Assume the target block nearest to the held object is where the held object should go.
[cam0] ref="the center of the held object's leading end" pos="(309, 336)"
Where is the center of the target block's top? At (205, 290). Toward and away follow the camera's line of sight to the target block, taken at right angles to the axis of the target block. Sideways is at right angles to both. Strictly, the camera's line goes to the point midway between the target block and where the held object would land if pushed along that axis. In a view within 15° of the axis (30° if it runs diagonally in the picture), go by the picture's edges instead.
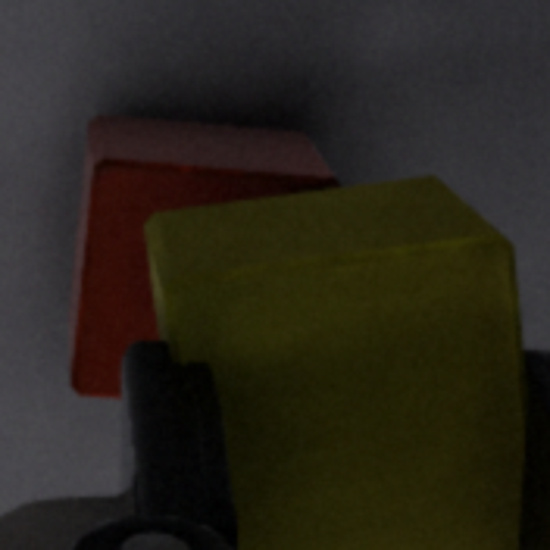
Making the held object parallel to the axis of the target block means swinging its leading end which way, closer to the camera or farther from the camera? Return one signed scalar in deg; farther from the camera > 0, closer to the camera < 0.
-1
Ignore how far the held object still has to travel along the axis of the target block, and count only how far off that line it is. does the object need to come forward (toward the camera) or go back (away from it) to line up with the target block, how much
back, 1.1 mm
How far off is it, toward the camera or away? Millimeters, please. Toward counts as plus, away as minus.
+1.1 mm
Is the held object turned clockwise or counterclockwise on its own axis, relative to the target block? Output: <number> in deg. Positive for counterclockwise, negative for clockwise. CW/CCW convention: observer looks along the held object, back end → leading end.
13
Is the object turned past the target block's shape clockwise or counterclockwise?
counterclockwise
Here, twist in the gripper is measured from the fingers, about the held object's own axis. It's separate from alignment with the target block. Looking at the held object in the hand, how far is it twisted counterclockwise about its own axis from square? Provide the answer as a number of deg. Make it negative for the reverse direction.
9
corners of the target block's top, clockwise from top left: (91, 157), (345, 179), (314, 417), (68, 397)
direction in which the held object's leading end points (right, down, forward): [-0.03, -0.23, 0.97]
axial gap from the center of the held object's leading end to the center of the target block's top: 31.2 mm
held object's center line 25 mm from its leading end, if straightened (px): (347, 421)
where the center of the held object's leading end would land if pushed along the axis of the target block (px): (273, 255)
